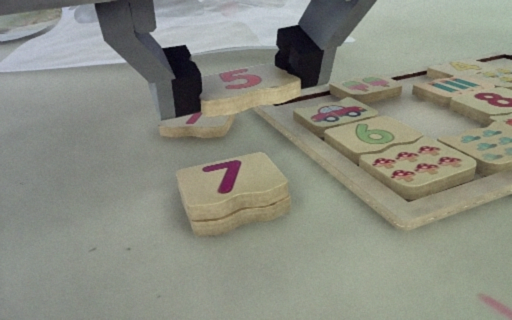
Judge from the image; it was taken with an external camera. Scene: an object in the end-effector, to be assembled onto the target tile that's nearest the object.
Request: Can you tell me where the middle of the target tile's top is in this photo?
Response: (230,177)
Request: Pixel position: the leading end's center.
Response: (243,96)
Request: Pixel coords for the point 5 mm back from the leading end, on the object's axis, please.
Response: (242,82)
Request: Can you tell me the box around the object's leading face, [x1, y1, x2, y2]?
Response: [186, 76, 306, 120]
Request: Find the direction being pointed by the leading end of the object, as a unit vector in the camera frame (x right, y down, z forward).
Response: [0.08, 0.87, 0.49]
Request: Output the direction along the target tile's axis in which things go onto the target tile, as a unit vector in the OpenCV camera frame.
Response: [0.07, 0.88, 0.47]
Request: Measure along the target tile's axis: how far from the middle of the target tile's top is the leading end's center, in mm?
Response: 24.5 mm
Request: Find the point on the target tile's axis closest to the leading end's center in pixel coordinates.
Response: (223,112)
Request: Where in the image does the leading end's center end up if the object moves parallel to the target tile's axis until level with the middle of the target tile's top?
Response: (248,156)
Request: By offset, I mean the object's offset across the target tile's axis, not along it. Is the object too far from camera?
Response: Yes
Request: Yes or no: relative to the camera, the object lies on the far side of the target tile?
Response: Yes
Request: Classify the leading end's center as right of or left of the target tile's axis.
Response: Right
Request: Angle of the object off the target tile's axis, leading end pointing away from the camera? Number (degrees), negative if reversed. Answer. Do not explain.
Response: 1
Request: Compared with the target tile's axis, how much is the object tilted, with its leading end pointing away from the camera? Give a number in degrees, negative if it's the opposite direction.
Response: 1
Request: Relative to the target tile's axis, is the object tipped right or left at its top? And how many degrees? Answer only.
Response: 1 degree left
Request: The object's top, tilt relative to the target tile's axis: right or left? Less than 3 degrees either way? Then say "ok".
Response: ok
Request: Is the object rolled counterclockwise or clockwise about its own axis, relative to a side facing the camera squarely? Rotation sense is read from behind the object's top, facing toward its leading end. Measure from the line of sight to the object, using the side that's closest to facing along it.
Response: Counterclockwise
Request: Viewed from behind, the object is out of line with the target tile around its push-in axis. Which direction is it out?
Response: Counterclockwise
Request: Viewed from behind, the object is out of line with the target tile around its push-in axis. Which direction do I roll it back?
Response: Clockwise
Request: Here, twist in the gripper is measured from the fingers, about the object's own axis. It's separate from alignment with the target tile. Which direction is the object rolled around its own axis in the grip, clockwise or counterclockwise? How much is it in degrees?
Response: 0 degrees
